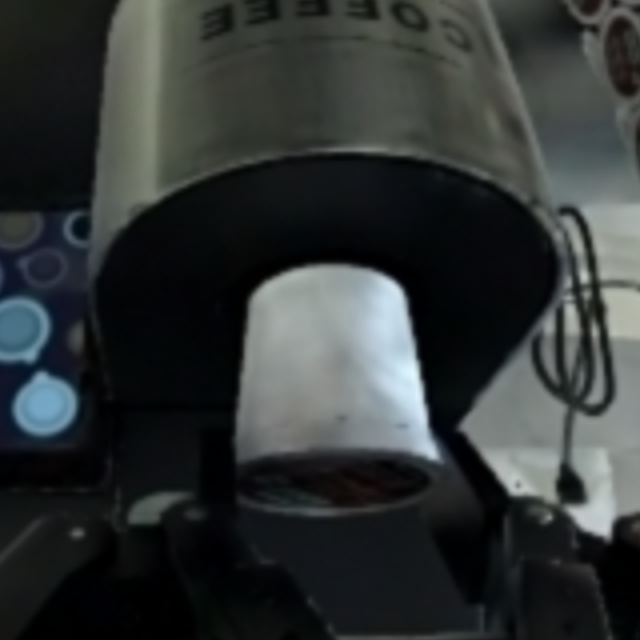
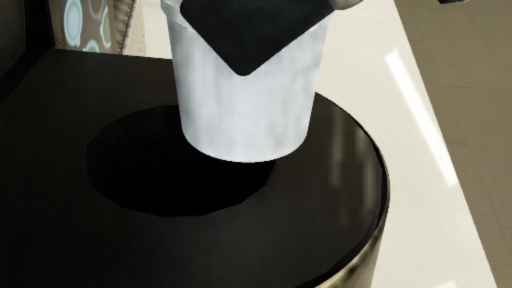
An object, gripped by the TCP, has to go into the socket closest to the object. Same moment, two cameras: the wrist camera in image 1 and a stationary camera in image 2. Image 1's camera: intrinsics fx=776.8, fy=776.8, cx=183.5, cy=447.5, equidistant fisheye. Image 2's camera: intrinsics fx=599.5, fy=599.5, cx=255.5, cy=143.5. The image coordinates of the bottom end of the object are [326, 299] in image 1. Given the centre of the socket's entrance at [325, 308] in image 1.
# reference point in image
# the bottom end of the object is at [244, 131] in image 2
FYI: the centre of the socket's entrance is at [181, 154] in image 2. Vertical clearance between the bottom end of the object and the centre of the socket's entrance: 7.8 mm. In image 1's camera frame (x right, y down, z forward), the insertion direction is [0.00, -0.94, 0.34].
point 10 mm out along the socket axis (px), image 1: [328, 343]
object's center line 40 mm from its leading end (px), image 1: [332, 463]
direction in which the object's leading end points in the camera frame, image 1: [0.03, -0.95, 0.31]
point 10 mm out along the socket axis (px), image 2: [180, 125]
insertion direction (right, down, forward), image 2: [-0.05, 0.82, 0.57]
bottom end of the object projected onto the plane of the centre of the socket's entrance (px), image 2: [243, 153]
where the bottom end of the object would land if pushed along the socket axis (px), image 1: [323, 271]
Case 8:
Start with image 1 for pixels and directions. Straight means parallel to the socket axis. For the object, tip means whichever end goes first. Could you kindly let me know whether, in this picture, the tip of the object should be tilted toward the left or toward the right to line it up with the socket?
The tip should be tilted toward the left.
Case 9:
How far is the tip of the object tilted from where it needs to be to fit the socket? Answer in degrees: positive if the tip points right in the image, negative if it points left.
+2°
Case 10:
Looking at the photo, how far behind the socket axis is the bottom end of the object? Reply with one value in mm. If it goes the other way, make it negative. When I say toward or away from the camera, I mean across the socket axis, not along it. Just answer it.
-18
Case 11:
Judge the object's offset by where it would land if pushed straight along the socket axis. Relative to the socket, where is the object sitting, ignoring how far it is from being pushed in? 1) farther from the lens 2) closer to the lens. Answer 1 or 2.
2
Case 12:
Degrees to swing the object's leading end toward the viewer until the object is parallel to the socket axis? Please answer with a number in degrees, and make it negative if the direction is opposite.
-1
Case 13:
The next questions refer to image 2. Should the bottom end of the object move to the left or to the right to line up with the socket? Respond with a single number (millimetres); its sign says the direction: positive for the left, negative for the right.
18
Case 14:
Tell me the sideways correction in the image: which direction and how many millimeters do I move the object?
Left, 18 mm
